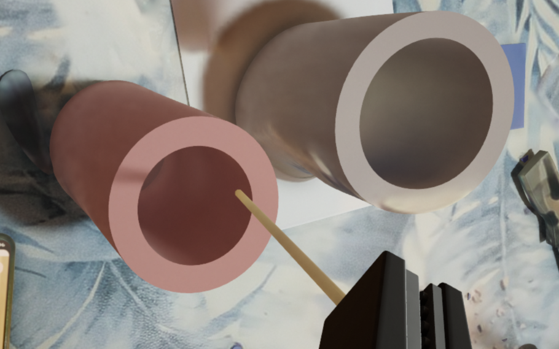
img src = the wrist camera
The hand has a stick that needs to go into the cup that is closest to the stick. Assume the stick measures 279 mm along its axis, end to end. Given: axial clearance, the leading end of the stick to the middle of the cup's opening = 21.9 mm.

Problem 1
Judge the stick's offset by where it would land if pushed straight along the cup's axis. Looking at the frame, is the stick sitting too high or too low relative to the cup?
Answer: Too high
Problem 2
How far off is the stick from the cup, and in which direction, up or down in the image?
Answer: 9.8 mm up
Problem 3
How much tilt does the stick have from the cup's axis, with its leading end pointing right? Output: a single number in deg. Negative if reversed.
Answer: +12
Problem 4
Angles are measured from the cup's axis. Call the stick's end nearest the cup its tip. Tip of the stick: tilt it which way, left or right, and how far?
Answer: 12° to the left
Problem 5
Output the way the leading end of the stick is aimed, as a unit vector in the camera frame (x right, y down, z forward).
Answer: [-0.15, -0.10, 0.98]
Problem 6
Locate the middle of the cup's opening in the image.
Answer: [196, 206]
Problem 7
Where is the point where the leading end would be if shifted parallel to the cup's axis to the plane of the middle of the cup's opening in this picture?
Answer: [223, 182]
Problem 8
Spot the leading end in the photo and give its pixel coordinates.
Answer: [238, 193]
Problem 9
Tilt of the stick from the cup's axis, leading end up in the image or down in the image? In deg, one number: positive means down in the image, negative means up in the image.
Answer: +6
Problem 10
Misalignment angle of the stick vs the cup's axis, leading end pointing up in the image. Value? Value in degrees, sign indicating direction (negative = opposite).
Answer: -6
